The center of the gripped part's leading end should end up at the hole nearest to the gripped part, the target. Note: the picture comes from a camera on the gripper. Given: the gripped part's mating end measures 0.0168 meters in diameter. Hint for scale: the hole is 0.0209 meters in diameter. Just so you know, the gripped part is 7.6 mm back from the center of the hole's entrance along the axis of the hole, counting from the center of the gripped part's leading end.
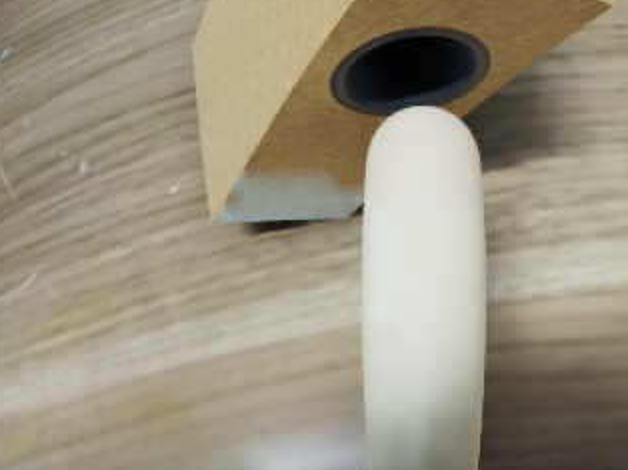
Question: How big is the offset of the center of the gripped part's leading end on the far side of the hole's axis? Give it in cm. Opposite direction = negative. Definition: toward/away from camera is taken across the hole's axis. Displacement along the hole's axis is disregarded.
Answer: 0.03
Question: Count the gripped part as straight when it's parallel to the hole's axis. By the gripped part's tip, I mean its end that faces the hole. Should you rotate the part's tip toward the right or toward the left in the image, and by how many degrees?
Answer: Toward the left, 11°
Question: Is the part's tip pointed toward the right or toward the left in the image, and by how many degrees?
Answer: Toward the right, 11°
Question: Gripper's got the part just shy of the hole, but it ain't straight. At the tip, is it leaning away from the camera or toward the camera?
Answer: Away
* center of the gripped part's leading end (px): (423, 115)
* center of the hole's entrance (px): (411, 75)
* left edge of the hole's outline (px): (344, 92)
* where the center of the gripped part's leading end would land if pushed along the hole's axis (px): (412, 76)
